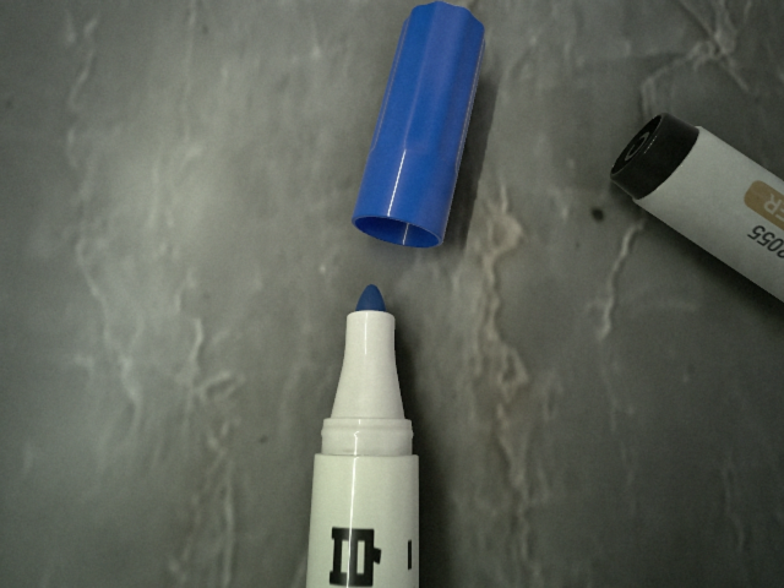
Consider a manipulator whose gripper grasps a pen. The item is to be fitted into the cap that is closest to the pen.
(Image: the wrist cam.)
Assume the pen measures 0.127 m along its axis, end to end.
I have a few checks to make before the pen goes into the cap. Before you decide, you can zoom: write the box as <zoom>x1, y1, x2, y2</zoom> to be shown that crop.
<zoom>200, 180, 520, 500</zoom>
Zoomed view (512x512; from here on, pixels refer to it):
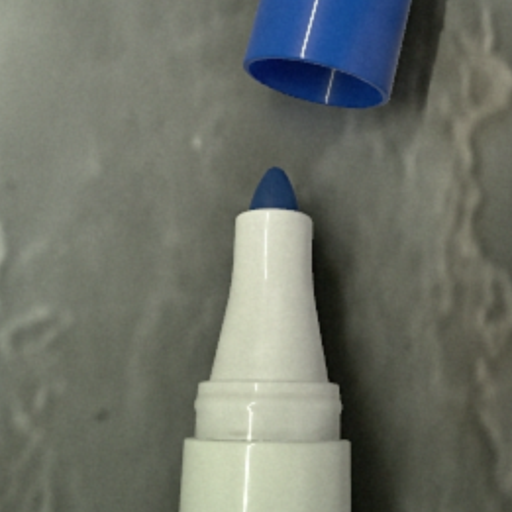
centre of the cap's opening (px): (315,84)
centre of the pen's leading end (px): (275,167)
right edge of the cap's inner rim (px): (379,100)
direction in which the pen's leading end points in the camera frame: [0.02, -0.95, 0.30]
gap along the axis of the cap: 8.5 mm
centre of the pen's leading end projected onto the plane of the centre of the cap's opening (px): (296,80)
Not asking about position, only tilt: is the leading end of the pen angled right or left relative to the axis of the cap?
left
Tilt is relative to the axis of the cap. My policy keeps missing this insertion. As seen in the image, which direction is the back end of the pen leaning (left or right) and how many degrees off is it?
Right, 12 degrees
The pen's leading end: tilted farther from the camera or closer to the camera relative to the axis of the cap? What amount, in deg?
farther, 10°
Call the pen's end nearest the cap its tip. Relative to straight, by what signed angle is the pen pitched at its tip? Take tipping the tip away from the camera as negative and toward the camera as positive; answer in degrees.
-10°
